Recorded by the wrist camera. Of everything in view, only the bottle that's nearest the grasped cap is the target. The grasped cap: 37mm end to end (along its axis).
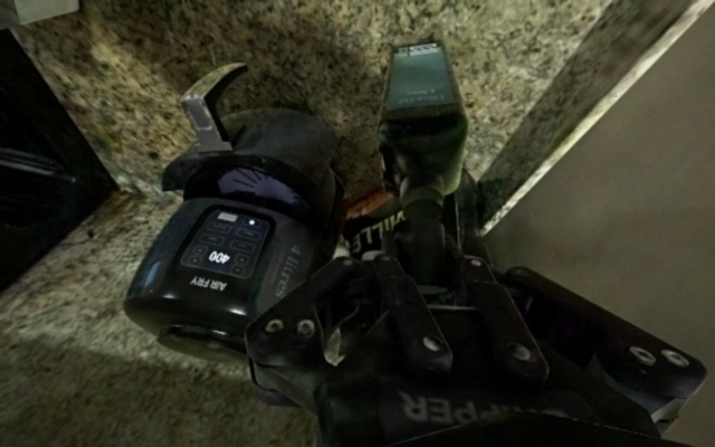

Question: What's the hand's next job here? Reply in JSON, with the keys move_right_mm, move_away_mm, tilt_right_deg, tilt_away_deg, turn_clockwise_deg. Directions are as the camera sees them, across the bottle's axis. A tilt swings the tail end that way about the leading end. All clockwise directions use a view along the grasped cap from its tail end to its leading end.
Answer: {"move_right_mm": 3.5, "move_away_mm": 7.8, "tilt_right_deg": 0, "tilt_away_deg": -18, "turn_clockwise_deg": 0}

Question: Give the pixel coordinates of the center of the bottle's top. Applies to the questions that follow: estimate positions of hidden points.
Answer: (422, 213)

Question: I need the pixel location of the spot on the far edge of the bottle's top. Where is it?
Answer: (423, 226)

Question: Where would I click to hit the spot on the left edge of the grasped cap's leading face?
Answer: (392, 229)

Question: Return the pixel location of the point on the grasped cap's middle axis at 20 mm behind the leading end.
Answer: (418, 259)

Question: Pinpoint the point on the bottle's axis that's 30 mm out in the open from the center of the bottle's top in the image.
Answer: (424, 248)

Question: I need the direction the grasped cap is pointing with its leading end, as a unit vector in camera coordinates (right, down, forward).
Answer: [0.06, -0.91, 0.40]

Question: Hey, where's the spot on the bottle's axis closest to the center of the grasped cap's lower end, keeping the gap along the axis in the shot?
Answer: (423, 236)

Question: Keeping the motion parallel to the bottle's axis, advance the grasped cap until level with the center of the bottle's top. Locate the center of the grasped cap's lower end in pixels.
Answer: (417, 205)

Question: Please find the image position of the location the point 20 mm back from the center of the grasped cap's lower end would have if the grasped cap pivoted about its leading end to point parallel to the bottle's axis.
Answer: (418, 255)

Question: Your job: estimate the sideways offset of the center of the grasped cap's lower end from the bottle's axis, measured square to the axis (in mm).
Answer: 8.6
